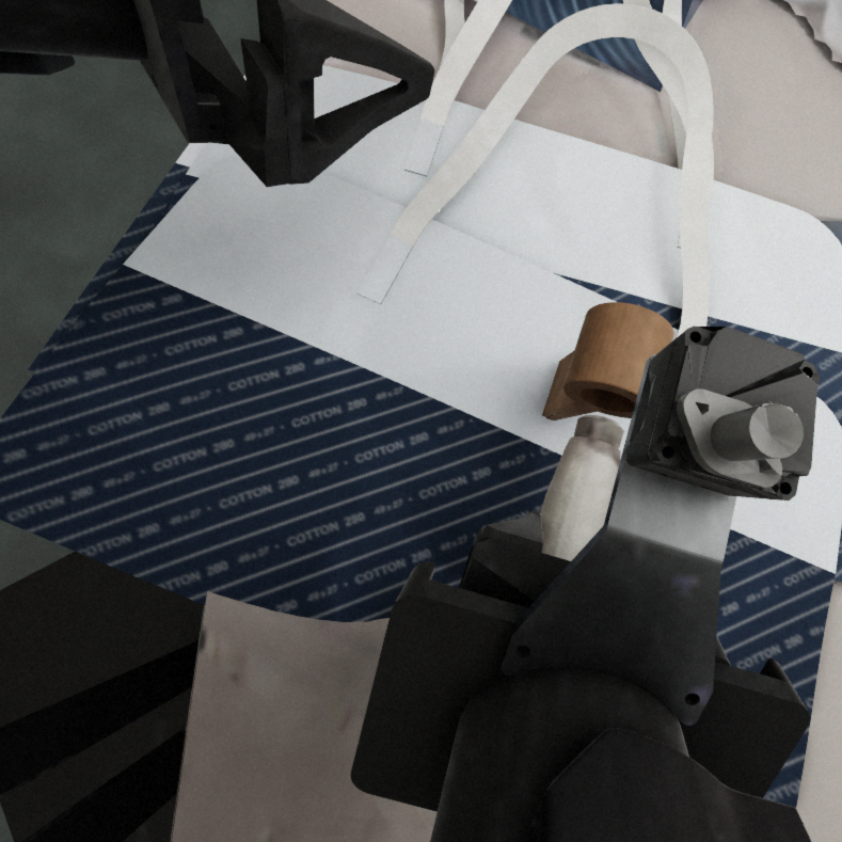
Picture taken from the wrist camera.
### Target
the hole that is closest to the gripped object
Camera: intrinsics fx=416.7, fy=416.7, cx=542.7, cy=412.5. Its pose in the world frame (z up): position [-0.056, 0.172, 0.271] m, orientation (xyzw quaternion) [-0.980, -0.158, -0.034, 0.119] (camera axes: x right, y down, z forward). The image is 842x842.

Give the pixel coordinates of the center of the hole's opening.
(607, 401)

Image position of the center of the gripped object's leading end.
(601, 422)

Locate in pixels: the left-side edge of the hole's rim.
(579, 393)

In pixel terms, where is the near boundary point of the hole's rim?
(610, 391)

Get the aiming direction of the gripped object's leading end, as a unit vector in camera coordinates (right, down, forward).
[0.29, -0.92, 0.27]

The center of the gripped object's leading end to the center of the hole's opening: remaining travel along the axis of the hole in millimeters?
10.2 mm

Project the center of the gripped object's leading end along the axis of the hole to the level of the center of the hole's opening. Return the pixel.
(607, 402)

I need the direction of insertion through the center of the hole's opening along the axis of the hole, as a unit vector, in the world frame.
[0.00, 1.00, 0.00]

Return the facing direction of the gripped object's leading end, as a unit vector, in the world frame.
[-0.01, 1.00, -0.02]

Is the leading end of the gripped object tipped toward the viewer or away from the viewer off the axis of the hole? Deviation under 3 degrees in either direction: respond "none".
none

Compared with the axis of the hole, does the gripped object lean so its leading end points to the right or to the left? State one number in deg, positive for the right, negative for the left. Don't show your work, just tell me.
-0.6
